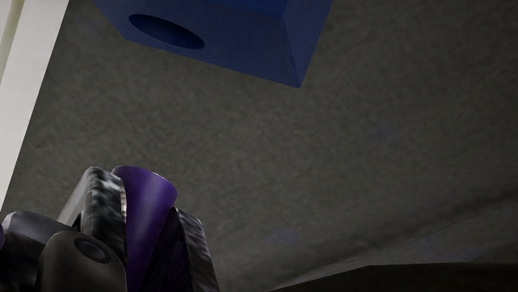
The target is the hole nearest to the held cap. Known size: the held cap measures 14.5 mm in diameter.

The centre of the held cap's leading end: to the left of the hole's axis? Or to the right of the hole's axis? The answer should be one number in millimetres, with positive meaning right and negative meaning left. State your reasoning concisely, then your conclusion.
Leading end at (145, 182), hole at (166, 32)
Gap along the axis ≈ 31.0 mm
Pushed straight in, it lands at (197, 41)
Its miss has a component of 32.4 px right
Scale that way ≈ 4.82 px/mm
Offset = 32.4 / 4.82 = 6.7 mm
Answer: +6.7

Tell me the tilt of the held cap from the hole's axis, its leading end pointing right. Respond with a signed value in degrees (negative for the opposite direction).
+1

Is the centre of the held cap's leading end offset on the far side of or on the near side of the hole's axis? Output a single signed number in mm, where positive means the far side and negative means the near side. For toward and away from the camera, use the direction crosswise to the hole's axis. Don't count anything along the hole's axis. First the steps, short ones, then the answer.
Leading end at (145, 182), hole at (166, 32)
Gap along the axis ≈ 31.0 mm
Pushed straight in, it lands at (197, 41)
Its miss has a component of 2.0 px to the near side
Scale that way ≈ 1.25 px/mm
Offset = 2.0 / 1.25 = 1.6 mm
Answer: -1.6

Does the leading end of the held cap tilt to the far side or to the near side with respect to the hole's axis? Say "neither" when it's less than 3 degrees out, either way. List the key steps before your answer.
If it were straight, the held cap would be seen about 87° from end-on
It's seen about 69° from end-on
Its rear end leans 87 - 69 = 18° to the near side, so its leading end points to the far side
Answer: far side
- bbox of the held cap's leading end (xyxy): [112, 164, 178, 199]
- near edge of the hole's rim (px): (169, 21)
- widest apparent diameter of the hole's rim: 81 px
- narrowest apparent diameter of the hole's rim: 21 px
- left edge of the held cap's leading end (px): (112, 169)
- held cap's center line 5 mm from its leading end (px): (136, 203)
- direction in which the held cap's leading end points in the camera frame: [0.36, -0.89, 0.29]
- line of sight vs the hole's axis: 76 degrees
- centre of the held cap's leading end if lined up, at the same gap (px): (114, 171)
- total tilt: 18 degrees
